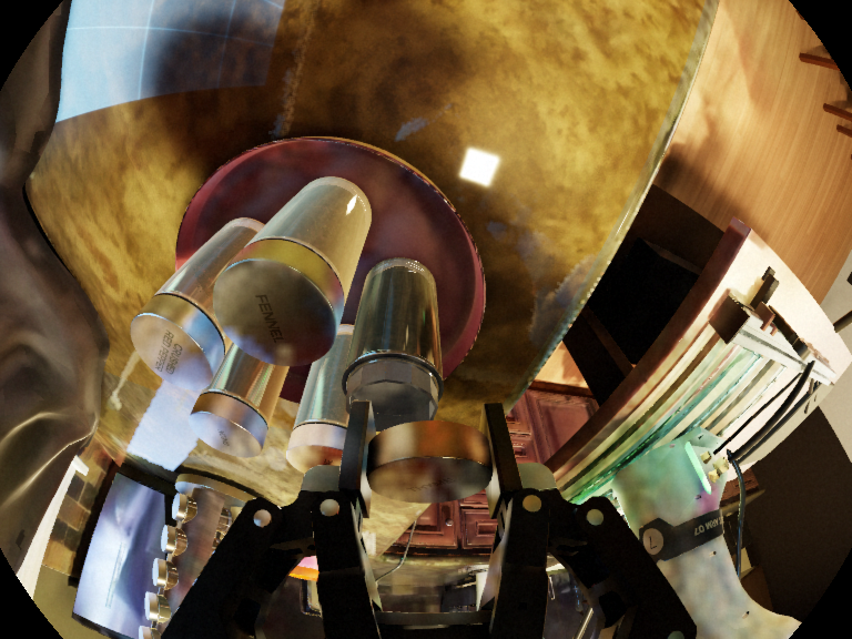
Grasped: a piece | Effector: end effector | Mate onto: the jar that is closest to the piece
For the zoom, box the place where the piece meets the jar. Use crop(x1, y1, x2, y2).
crop(300, 270, 570, 540)
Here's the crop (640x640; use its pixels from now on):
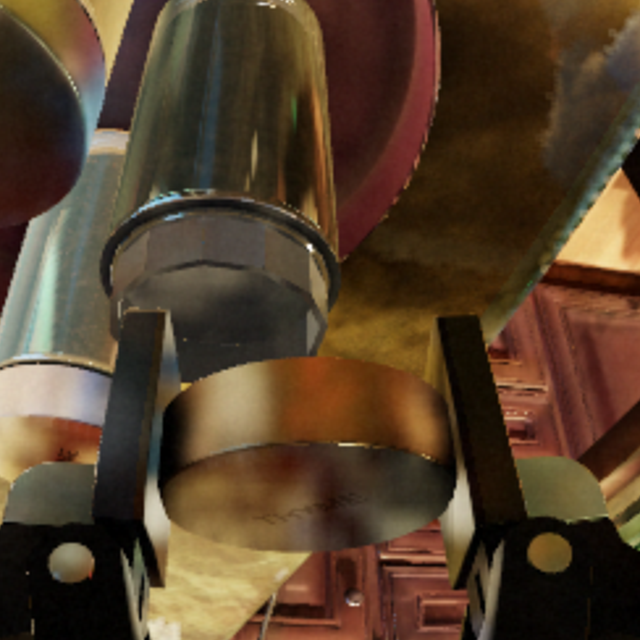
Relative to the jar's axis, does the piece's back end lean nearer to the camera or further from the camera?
further
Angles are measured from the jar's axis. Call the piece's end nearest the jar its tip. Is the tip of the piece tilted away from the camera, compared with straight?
No
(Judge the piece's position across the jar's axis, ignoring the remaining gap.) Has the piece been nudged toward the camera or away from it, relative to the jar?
Toward it
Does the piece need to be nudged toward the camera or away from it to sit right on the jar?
Away from it
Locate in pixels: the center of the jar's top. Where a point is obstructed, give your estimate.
(216, 331)
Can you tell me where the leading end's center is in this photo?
(305, 431)
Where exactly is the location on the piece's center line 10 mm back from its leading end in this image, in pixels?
(308, 491)
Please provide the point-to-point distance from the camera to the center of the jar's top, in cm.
13.5 cm
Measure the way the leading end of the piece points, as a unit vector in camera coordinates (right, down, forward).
[-0.03, -0.65, 0.76]
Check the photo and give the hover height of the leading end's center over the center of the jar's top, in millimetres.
21 mm
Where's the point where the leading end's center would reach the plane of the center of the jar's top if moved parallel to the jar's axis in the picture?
(303, 322)
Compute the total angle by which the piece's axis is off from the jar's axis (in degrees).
2 deg
